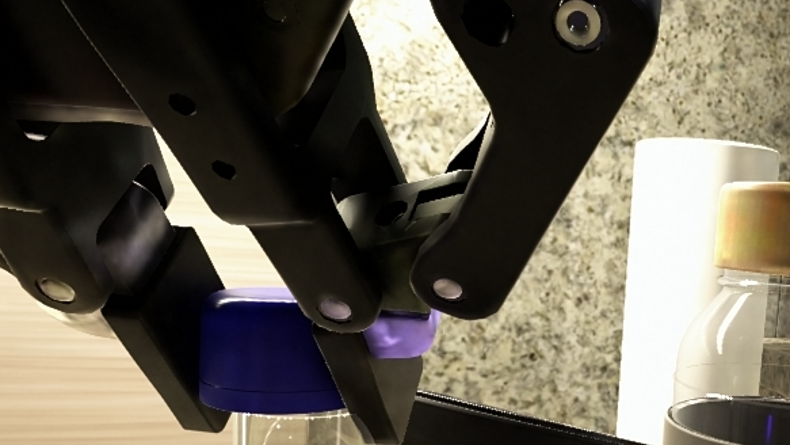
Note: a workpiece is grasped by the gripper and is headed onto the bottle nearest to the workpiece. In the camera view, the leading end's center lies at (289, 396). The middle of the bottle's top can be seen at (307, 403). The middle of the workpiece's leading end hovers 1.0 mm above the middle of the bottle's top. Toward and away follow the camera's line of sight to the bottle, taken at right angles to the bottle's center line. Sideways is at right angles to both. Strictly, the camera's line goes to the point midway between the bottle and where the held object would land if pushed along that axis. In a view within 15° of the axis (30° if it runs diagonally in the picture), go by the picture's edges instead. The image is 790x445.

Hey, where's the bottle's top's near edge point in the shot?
(307, 419)
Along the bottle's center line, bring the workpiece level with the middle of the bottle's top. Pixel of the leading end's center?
(289, 401)
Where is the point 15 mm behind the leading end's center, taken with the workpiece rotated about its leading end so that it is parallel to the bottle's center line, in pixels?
(289, 319)
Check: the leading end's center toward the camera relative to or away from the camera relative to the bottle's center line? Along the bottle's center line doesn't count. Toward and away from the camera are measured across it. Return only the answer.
Away
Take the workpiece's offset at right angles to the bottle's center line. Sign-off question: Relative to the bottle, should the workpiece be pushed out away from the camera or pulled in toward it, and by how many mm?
In toward the camera, 2.2 mm
